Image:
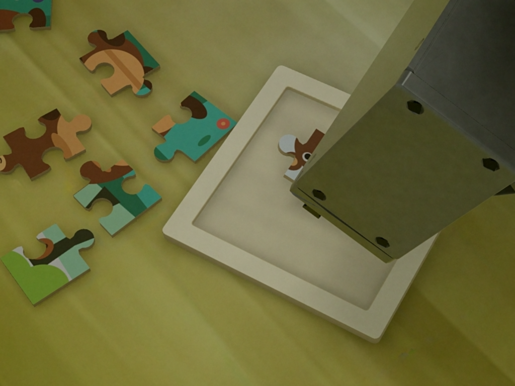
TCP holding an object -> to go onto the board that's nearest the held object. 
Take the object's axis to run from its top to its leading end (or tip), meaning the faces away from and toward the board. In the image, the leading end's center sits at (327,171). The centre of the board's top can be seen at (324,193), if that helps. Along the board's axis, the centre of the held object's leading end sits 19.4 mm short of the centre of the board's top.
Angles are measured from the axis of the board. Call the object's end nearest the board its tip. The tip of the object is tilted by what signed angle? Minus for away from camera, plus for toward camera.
-2.9°
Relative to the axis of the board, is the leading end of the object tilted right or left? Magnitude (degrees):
14.5 degrees left
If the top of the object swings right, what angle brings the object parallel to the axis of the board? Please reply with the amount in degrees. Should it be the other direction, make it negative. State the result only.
-14.5
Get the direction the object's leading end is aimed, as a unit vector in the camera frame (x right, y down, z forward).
[-0.21, 0.46, 0.86]
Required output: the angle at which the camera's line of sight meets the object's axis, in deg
33.0
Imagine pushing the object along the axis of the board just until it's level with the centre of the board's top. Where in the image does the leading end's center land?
(326,194)
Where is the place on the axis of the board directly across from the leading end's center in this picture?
(325,170)
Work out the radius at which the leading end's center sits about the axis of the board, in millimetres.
1
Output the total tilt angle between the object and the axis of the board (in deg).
14.8
